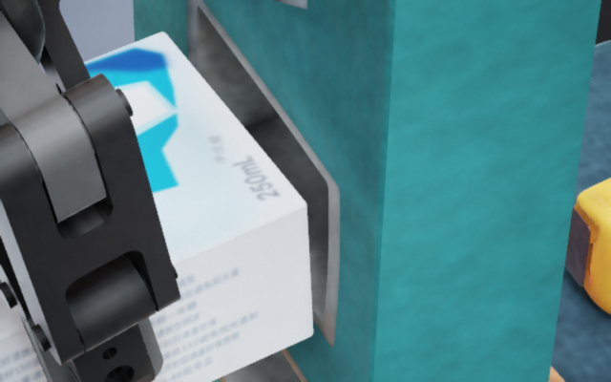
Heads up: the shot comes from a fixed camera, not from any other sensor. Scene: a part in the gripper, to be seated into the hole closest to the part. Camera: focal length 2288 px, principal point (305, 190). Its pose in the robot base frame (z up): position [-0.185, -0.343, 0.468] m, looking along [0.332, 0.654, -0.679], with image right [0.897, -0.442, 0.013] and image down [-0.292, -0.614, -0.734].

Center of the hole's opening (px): (259, 161)
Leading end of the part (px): (239, 179)
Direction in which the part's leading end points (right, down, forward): [0.87, -0.37, 0.33]
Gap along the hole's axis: 6 mm
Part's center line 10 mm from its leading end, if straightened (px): (196, 192)
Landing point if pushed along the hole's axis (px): (263, 171)

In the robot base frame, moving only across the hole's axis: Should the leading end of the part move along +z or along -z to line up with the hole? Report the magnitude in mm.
1 mm +z

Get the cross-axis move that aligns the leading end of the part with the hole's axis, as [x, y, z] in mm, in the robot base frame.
[0.0, 1.8, 1.5]

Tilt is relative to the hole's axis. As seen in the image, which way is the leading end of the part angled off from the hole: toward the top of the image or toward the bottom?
top

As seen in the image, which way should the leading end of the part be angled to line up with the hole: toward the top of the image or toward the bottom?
bottom

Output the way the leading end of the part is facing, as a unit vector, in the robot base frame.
[1.00, 0.06, 0.06]

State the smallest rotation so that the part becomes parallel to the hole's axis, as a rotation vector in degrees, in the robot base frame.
[0, 4, -4]
